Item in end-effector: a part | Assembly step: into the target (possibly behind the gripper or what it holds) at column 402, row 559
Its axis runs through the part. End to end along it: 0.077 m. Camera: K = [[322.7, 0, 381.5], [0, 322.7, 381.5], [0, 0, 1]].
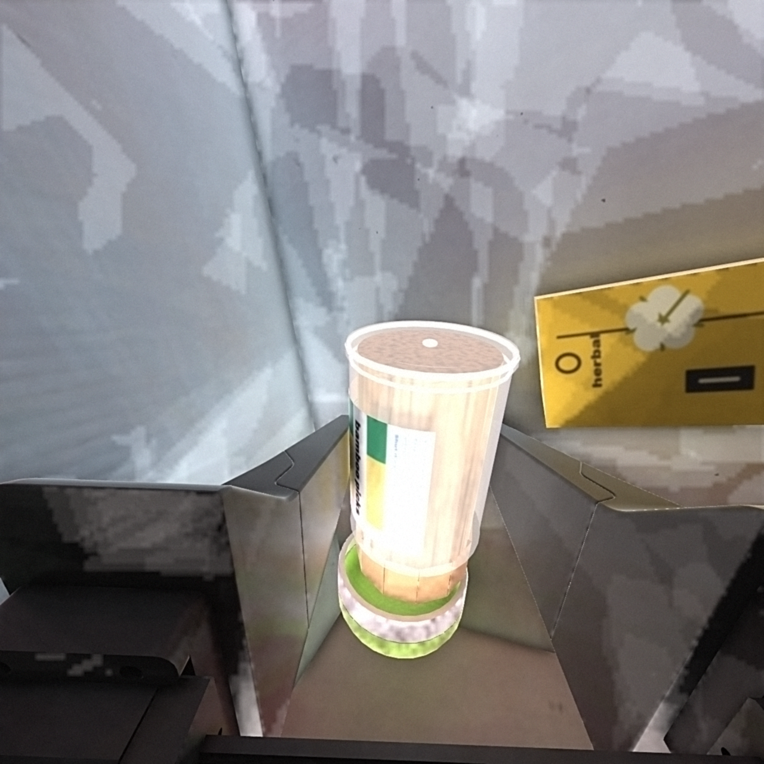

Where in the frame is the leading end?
(411, 547)
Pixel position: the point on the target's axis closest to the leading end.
(403, 552)
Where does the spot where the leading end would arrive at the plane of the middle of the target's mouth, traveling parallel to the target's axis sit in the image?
(410, 553)
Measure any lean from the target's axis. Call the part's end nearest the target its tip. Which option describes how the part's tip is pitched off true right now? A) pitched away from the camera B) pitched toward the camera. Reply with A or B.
A
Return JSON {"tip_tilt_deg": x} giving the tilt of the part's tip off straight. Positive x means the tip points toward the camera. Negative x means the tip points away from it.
{"tip_tilt_deg": -8}
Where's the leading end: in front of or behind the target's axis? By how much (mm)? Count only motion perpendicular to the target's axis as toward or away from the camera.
Behind, 2.9 mm
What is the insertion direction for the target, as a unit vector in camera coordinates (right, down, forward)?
[-0.05, 0.96, 0.29]
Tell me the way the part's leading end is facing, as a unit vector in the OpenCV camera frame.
[-0.03, 0.91, 0.41]
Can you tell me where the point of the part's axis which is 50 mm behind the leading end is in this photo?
(422, 428)
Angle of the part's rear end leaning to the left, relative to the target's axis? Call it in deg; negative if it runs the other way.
0
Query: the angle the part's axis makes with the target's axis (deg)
8°
